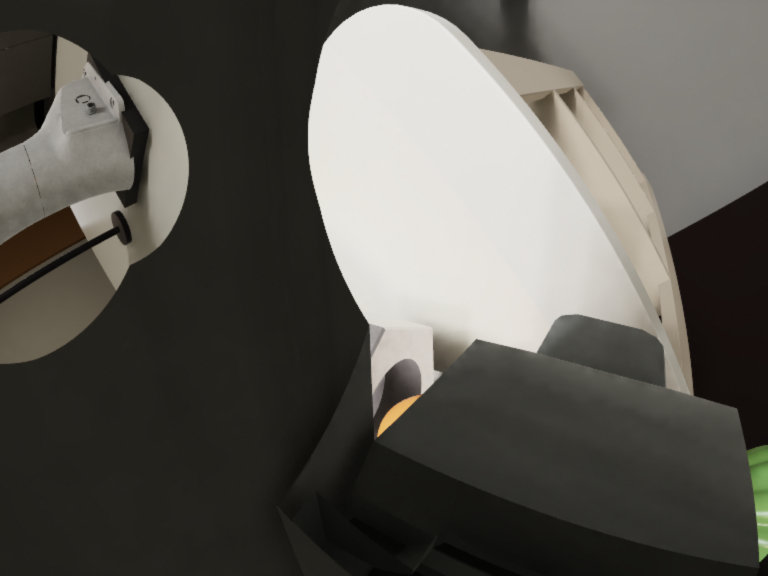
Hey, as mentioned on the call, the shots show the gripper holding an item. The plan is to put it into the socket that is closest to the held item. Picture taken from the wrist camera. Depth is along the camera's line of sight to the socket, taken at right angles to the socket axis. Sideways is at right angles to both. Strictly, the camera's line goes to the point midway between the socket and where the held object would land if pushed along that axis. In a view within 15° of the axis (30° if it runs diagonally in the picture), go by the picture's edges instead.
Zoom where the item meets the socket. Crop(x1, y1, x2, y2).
crop(200, 310, 460, 570)
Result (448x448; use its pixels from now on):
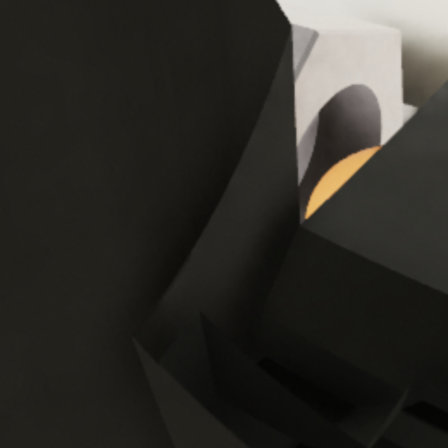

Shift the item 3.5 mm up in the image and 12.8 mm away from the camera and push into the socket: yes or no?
Yes. It's already straight, so go ahead.
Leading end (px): (317, 199)
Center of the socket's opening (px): (334, 178)
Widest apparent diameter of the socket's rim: 196 px
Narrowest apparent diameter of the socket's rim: 83 px
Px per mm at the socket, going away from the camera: 2.8
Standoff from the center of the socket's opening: 4.7 mm
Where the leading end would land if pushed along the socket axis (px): (286, 186)
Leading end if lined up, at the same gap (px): (362, 188)
